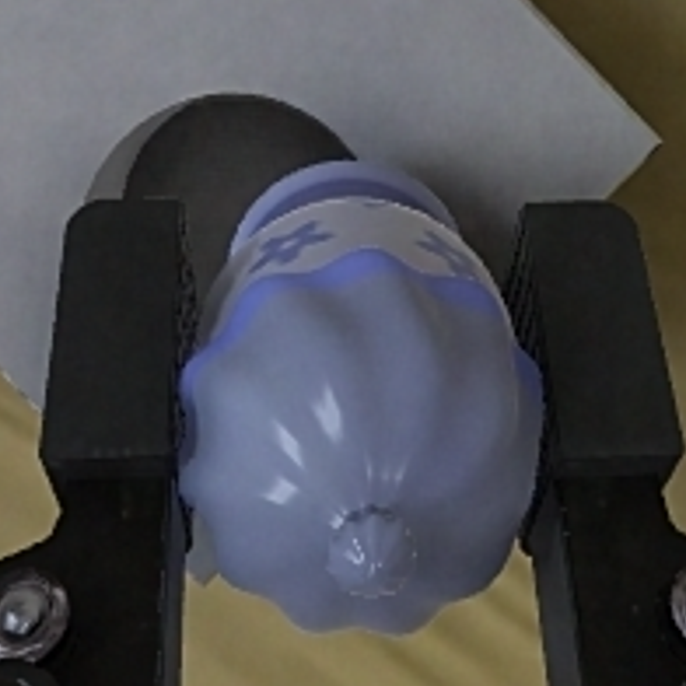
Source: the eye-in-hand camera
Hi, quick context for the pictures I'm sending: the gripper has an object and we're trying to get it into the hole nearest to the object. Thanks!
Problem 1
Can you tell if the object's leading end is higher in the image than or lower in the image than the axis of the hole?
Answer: lower
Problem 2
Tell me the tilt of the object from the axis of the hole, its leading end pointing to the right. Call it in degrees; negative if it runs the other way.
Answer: -1
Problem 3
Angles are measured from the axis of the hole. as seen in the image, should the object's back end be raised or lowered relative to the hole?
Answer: it should be raised.
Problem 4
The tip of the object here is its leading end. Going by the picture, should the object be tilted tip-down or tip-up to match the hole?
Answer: tip-down
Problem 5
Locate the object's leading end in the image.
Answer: [347, 273]
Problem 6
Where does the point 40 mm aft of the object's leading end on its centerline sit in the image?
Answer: [371, 552]
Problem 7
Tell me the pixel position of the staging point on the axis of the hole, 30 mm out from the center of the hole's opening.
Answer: [199, 305]
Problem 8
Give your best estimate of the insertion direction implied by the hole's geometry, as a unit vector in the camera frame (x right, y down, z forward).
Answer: [-0.03, 0.05, 1.00]
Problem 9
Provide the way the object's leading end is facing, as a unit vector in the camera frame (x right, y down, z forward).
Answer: [-0.04, -0.18, 0.98]
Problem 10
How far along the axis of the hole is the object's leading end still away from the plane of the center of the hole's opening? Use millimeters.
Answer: Hard to tell from nearly end-on: about 0 to 10 mm. A side view would help.
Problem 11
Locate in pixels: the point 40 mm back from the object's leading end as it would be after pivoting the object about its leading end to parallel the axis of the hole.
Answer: [361, 385]
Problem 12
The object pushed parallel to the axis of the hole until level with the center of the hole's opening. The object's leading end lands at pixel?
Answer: [346, 264]
